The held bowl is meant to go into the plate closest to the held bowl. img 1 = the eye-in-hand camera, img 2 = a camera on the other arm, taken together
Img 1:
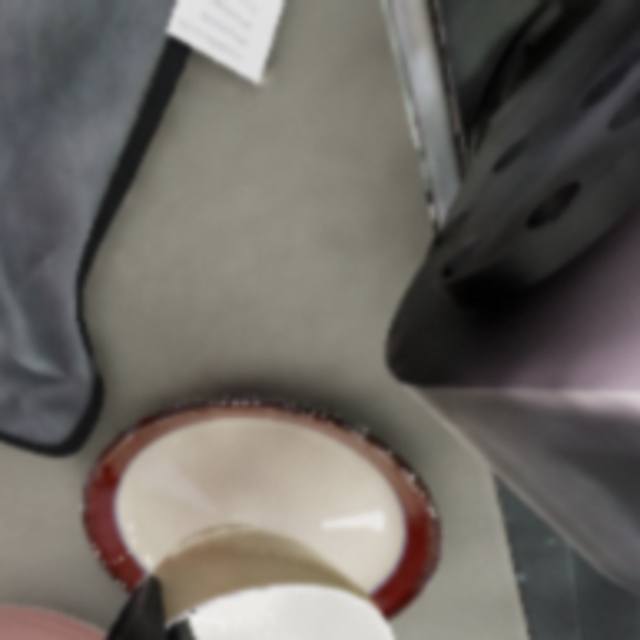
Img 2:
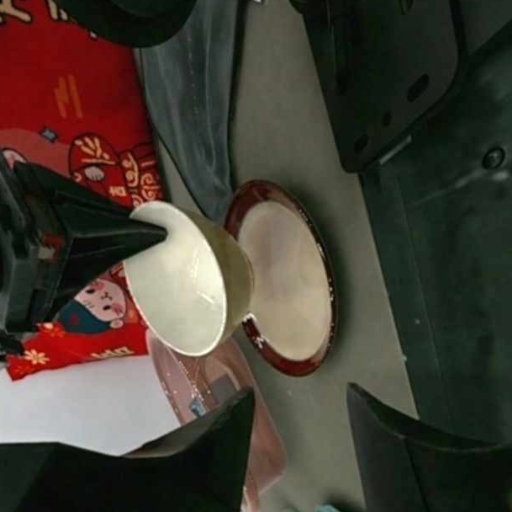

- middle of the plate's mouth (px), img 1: (251, 553)
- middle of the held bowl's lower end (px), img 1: (224, 578)
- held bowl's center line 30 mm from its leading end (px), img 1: (237, 623)
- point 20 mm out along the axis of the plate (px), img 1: (247, 579)
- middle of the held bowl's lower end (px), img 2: (226, 276)
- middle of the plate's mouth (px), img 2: (266, 292)
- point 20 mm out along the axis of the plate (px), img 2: (251, 296)
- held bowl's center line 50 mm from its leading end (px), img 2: (186, 284)
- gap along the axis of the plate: 38.7 mm
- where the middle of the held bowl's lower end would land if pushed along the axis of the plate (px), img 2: (259, 269)
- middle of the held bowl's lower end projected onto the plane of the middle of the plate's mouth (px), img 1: (235, 523)
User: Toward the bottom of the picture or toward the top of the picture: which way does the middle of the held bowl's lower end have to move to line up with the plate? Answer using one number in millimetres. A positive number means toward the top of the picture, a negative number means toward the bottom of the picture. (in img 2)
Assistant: -25.0
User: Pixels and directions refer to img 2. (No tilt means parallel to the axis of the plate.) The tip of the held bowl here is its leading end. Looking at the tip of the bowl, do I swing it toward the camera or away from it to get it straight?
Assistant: Toward
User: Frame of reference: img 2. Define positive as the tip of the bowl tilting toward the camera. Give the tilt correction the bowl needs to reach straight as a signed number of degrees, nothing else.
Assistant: 22
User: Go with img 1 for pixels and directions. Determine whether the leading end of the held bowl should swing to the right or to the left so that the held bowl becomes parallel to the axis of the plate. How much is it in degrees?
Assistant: right, 20°
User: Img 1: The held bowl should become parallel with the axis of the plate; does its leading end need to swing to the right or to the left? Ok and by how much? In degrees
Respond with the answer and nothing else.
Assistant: right, 20°
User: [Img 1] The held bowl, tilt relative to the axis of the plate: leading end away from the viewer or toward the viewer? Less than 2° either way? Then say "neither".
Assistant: away
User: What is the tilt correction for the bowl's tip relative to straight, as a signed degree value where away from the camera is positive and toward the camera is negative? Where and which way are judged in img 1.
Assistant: -10°
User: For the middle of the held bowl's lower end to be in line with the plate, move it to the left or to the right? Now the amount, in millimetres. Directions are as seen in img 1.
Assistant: right, 12.1 mm
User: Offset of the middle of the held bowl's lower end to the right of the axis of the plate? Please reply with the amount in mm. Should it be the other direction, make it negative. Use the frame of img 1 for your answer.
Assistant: -12.1
